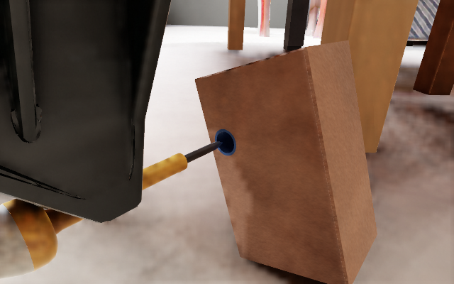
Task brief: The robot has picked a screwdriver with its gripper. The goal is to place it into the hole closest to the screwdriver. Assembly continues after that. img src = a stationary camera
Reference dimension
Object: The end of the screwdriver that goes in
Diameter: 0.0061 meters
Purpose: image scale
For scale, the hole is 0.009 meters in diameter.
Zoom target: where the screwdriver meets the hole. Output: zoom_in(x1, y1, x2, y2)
zoom_in(150, 100, 250, 200)
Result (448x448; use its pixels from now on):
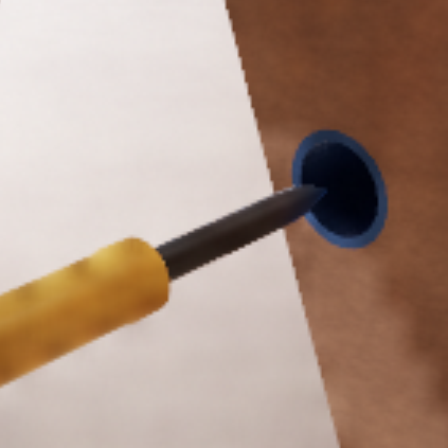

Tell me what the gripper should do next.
It's lined up and straight, so guide it straight in.

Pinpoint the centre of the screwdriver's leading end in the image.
(323, 189)

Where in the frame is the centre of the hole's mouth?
(338, 189)

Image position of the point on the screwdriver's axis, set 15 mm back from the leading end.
(199, 247)

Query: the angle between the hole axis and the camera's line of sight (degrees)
45°

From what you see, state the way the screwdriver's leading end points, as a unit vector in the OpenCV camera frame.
[0.64, -0.30, 0.71]

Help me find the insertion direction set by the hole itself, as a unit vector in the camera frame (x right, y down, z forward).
[0.64, -0.30, 0.71]

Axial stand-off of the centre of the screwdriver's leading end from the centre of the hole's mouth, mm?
2.0 mm

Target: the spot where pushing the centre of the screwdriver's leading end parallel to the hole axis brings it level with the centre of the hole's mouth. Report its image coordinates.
(337, 182)

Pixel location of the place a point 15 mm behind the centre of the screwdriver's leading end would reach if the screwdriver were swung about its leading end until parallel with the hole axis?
(199, 247)
